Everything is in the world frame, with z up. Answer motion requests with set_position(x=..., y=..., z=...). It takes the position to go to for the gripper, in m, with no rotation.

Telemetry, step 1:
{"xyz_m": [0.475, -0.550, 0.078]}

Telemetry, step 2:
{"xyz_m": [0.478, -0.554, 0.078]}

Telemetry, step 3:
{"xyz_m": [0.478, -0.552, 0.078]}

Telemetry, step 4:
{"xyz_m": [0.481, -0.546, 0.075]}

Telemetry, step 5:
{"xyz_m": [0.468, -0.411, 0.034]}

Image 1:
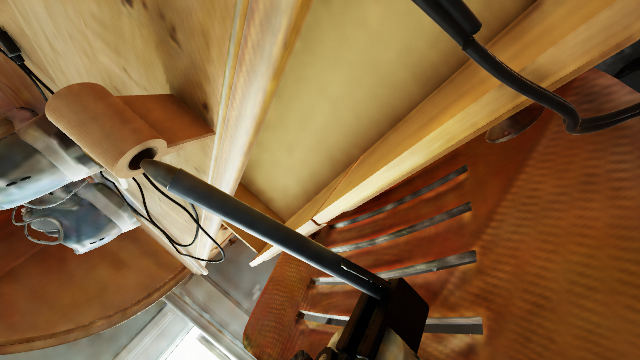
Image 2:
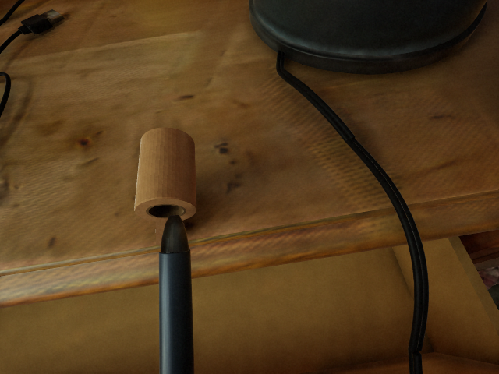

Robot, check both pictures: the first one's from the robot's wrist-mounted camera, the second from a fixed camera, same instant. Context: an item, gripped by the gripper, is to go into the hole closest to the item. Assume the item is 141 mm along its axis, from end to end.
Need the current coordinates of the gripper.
[0.468, -0.411, 0.034]
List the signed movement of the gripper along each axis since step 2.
[-0.010, 0.143, -0.044]
